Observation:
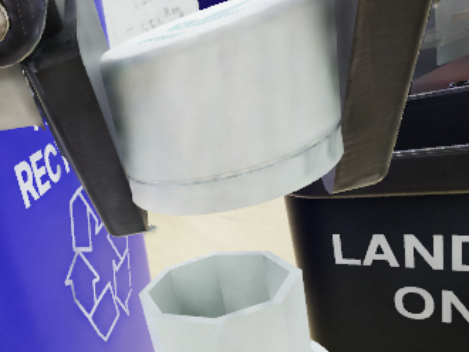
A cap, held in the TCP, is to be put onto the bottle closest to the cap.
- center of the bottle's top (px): (214, 282)
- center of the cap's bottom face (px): (228, 169)
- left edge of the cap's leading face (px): (131, 193)
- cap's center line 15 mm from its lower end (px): (211, 65)
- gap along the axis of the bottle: 16.4 mm
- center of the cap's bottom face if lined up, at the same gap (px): (194, 184)
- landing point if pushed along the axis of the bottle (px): (245, 266)

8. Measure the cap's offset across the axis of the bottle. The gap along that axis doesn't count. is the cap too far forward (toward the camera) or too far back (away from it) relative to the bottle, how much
too far back, 3.9 mm

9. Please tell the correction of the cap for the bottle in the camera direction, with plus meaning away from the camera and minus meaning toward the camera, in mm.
-3.9 mm

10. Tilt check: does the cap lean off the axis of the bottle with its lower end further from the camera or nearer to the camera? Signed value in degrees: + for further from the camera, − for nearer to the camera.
6.2
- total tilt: 6.2 degrees
